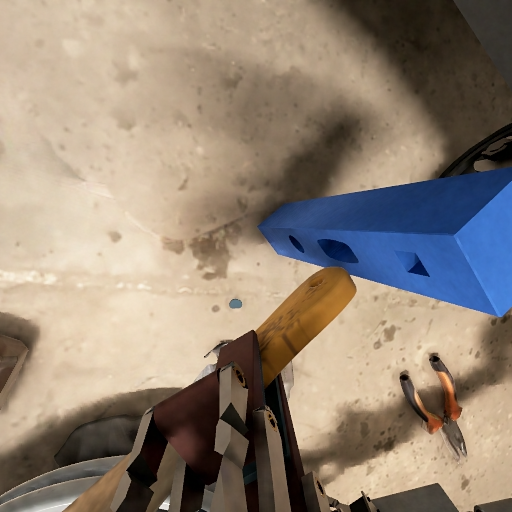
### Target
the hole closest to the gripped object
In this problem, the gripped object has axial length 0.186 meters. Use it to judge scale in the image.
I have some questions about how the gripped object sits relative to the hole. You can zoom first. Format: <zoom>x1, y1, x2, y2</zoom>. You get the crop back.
<zoom>220, 220, 410, 410</zoom>
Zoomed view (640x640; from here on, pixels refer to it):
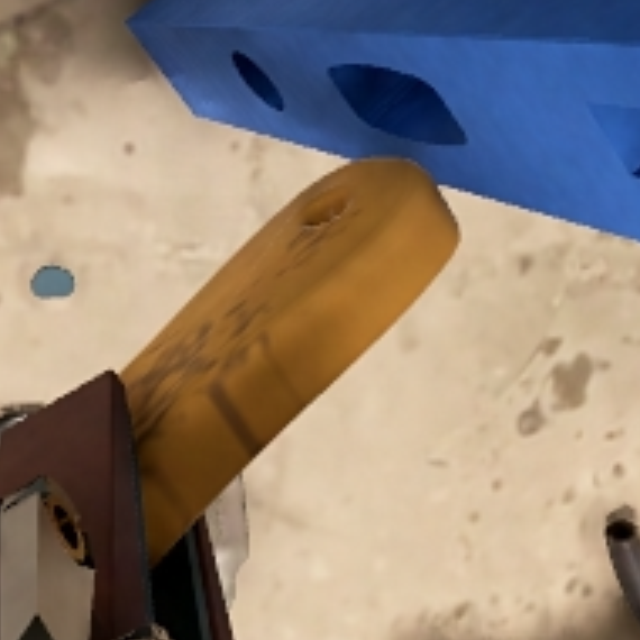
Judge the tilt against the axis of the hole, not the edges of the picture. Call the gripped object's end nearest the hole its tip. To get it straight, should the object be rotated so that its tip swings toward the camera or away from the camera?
Toward the camera
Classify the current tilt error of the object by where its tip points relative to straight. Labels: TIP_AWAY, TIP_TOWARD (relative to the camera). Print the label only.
TIP_AWAY
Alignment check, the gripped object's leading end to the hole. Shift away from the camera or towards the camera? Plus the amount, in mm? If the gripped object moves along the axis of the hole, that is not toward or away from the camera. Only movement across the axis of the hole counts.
towards, 4 mm
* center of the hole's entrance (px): (391, 103)
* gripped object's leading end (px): (405, 187)
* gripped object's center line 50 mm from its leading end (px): (222, 373)
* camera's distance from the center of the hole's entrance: 19.7 cm
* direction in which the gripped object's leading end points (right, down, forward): [0.70, -0.58, 0.42]
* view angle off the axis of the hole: 70°
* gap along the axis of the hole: 8 mm
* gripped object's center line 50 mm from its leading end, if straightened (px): (200, 372)
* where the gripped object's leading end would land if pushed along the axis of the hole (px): (435, 161)
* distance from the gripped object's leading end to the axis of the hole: 14 mm
